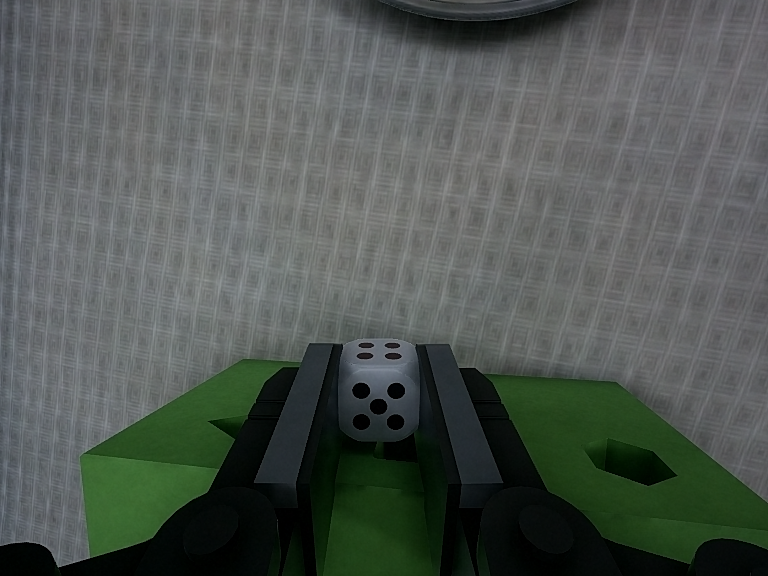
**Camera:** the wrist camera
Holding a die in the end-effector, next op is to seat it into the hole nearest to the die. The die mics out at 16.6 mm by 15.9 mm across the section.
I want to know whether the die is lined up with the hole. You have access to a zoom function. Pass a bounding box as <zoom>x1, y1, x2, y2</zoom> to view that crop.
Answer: <zoom>260, 270, 540, 550</zoom>
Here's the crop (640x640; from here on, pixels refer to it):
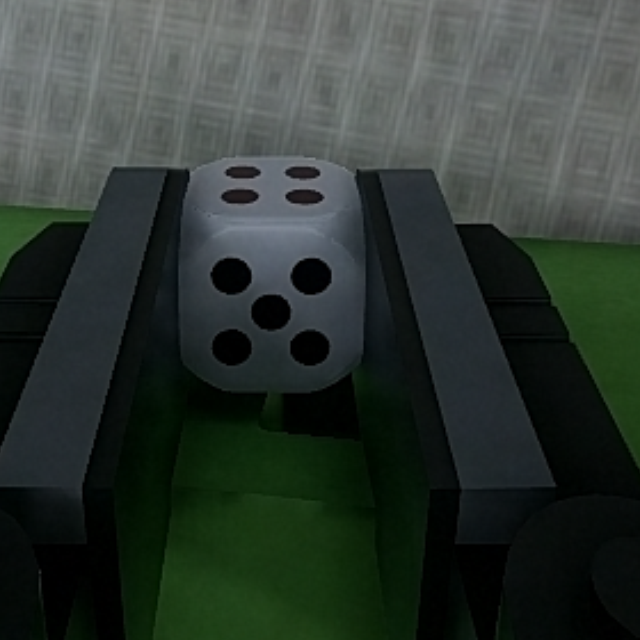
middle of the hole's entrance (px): (358, 389)
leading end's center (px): (271, 345)
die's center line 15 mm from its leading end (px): (272, 200)
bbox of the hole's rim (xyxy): [255, 341, 453, 449]
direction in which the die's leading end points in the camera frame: [-0.01, 0.98, 0.22]
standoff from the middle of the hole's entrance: 4.4 mm
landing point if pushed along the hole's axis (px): (271, 388)
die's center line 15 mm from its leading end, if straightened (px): (272, 195)
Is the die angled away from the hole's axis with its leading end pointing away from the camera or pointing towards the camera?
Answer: away
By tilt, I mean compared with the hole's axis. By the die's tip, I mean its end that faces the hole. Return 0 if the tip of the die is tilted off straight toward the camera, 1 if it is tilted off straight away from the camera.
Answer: 1
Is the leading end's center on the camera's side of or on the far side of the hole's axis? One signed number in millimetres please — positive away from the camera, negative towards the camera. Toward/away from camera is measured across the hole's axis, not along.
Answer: -0.4
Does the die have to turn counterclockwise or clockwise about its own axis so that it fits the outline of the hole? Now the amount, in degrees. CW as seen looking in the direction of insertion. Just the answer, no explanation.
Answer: clockwise, 9°
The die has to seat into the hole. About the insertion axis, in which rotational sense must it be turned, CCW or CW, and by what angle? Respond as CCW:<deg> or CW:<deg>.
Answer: CW:9
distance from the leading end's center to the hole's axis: 8.5 mm
